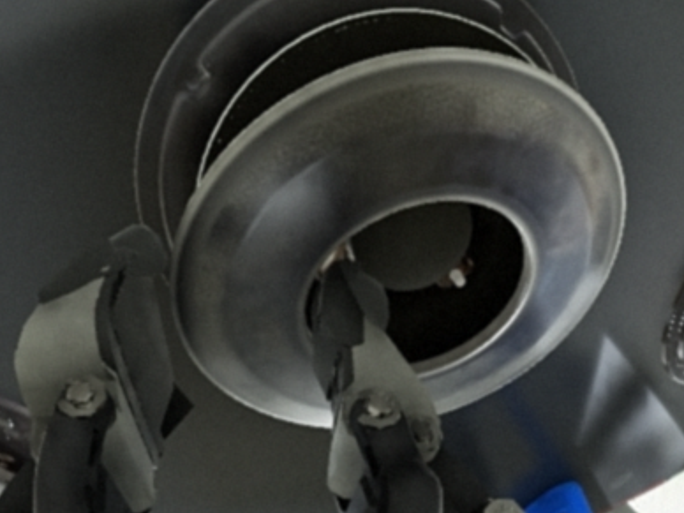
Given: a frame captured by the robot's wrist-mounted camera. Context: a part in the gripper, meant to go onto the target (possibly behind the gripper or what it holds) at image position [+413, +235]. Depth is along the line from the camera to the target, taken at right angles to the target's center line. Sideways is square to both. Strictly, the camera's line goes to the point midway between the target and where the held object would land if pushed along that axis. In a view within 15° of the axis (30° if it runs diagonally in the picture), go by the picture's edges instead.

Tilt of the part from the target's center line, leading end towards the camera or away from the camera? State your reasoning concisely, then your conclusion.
If it were straight, the part would be seen about 37° from end-on
It's seen about 48° from end-on
Its rear end leans 48 - 37 = 11° away from the camera, so its leading end points towards the camera
So: towards
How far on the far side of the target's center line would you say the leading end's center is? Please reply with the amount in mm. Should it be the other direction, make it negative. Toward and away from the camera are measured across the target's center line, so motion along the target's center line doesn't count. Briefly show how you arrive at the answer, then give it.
Leading end at [419, 292], target at [413, 235]
Gap along the axis ≈ 20.3 mm
Pushed straight on, it lands at [400, 258]
Its miss has a component of 12.1 px away from the camera
Scale that way ≈ 2.72 px/mm
Offset = 12.1 / 2.72 = 4.4 mm
So: 4.4
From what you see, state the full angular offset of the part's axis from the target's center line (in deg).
12
